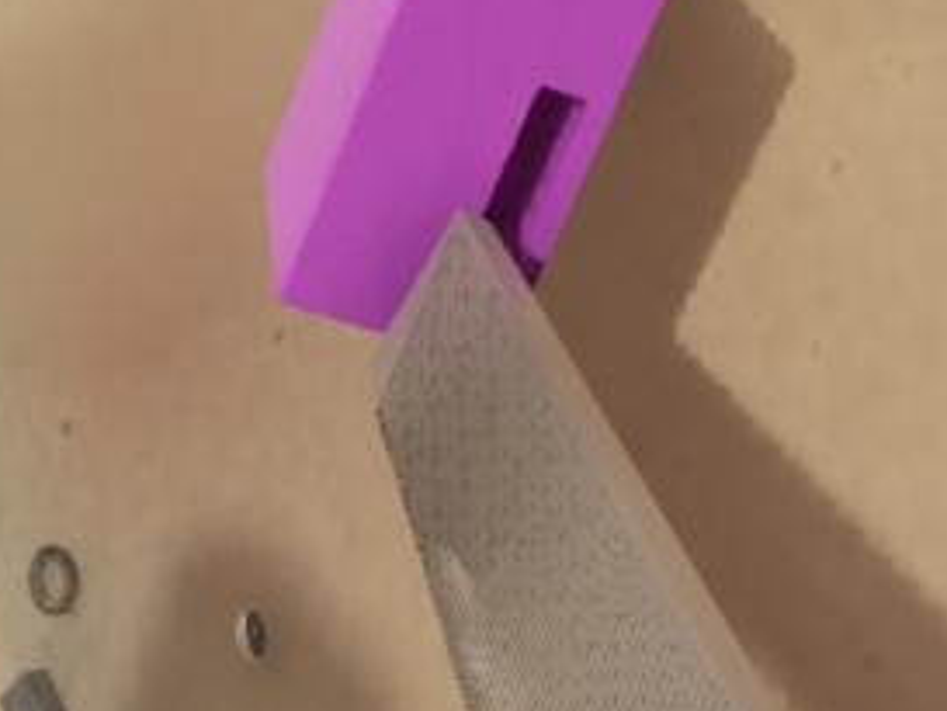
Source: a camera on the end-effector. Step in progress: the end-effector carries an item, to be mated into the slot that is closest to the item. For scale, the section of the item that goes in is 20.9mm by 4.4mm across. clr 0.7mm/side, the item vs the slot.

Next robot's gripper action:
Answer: Tilt the item's tail end 4 deg left and 4 deg to the far side, pivoting on its leading end. Turn it 10 deg counterclockwise, as seen from its tail end. Move the item 13 mm right and 7 mm to the near side. Then guide it straight in.
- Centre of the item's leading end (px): (428, 291)
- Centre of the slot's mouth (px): (523, 185)
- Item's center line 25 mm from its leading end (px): (469, 386)
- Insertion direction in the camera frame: [-0.13, -0.37, 0.92]
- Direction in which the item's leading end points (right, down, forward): [-0.18, -0.30, 0.94]
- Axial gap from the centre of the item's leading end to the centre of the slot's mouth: 3 mm
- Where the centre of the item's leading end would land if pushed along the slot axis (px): (425, 280)
